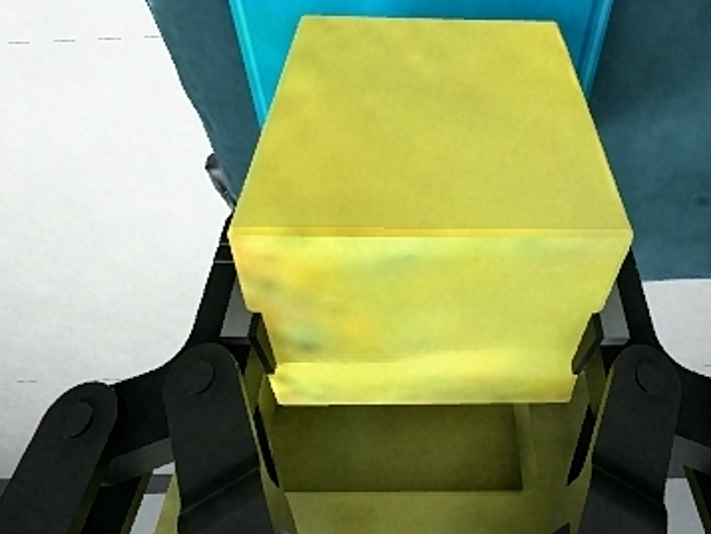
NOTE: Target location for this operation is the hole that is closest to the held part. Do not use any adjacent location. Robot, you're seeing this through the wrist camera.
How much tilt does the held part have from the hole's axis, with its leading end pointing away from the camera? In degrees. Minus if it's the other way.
-1
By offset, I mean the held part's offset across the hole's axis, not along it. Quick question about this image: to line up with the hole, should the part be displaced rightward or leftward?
It should be displaced leftward.
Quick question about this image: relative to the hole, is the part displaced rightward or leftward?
It's displaced rightward.
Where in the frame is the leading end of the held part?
(426, 276)
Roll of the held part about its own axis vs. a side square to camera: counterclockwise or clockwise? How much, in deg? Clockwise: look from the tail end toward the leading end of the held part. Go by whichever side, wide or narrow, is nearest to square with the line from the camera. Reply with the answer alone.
2 deg counterclockwise
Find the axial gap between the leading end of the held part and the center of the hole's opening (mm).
12
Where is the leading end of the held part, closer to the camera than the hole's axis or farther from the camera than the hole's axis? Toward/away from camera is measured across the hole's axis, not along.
farther
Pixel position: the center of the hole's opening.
(396, 338)
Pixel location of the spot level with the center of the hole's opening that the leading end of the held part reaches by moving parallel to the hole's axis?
(425, 297)
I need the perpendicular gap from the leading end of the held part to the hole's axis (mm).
15
